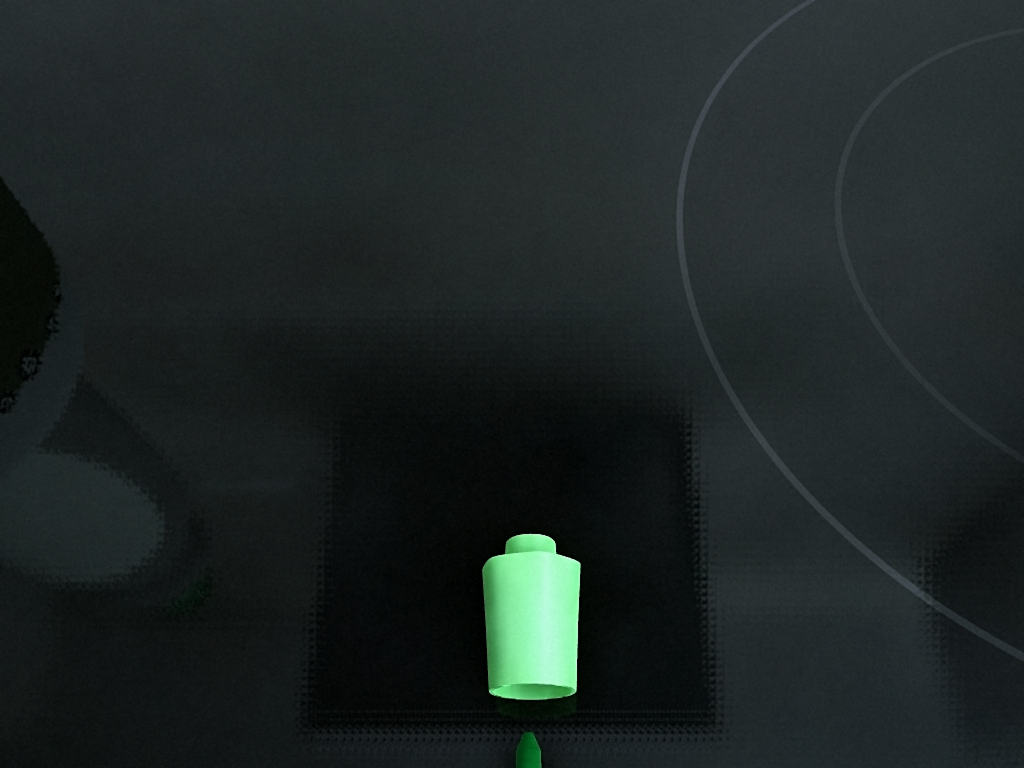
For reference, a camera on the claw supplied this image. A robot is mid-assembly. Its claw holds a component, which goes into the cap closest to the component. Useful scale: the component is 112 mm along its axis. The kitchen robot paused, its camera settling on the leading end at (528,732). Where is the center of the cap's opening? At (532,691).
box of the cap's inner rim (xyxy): [493, 684, 571, 699]
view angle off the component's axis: 81°
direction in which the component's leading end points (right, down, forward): [0.00, -0.86, 0.51]
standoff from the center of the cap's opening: 6.6 mm
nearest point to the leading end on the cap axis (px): (533,731)
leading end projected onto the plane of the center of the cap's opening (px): (528,693)

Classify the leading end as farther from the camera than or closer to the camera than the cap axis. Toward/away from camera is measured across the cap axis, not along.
farther
